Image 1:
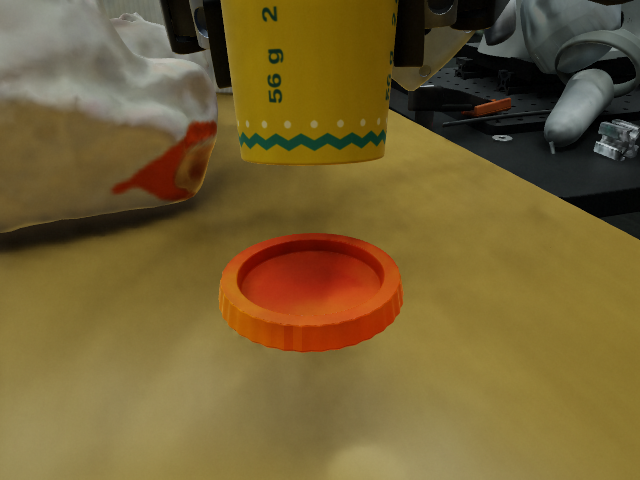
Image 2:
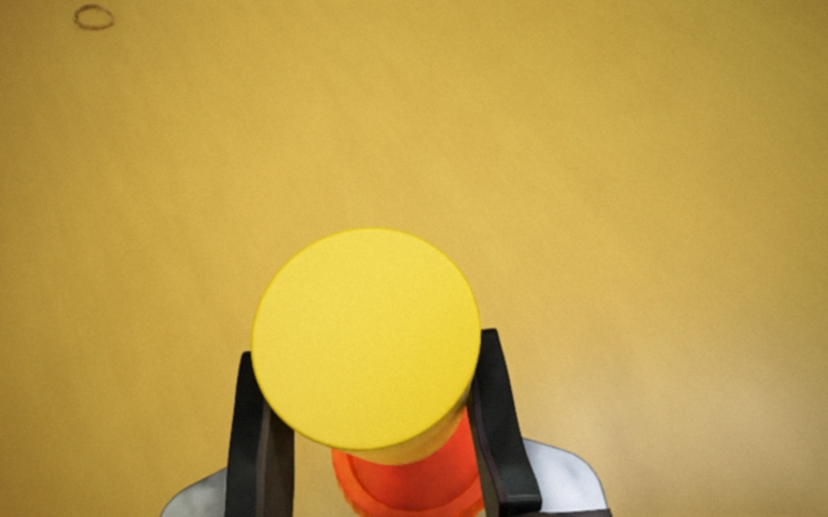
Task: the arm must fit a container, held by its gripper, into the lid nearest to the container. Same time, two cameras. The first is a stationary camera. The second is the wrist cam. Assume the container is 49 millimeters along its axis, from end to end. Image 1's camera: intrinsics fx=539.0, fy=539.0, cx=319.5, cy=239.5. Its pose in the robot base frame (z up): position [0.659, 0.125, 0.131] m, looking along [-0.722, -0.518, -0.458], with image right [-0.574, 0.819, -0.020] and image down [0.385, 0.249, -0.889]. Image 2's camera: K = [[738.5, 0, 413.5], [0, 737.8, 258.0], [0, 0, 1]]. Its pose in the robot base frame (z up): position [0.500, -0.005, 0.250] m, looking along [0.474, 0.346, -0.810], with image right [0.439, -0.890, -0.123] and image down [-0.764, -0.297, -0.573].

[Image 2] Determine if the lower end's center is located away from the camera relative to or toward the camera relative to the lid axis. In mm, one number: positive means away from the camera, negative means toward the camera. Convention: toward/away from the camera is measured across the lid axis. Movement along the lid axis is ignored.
-0.5
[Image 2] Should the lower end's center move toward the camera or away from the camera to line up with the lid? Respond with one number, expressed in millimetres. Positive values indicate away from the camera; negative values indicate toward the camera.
+0.5
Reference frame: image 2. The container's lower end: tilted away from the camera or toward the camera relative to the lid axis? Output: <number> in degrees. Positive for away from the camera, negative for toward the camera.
+12
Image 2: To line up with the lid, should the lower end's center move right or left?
right
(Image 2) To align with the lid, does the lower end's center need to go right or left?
right
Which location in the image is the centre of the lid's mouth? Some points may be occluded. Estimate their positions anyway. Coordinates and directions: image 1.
[310, 272]
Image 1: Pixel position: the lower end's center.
[313, 157]
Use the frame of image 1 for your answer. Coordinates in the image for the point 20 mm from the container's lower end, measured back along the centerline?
[311, 70]
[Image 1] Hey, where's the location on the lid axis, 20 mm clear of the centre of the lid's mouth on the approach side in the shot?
[308, 203]
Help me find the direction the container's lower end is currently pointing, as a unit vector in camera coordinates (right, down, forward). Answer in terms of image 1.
[0.02, 0.97, 0.26]
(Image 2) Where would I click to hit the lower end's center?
[394, 391]
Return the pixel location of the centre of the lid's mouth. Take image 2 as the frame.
[416, 438]
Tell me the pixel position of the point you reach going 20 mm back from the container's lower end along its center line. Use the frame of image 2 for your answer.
[384, 371]
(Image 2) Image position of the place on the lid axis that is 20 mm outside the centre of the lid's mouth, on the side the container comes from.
[406, 408]
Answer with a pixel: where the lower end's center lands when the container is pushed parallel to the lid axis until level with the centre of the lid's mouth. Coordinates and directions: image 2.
[411, 441]
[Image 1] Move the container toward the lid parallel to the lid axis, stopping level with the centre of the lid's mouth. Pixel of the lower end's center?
[316, 270]
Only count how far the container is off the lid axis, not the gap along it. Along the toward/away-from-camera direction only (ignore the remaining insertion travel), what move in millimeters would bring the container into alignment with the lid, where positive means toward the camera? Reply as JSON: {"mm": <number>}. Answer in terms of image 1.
{"mm": 0.7}
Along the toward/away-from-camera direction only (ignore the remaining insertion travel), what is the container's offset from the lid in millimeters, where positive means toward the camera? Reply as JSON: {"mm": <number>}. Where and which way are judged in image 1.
{"mm": -0.7}
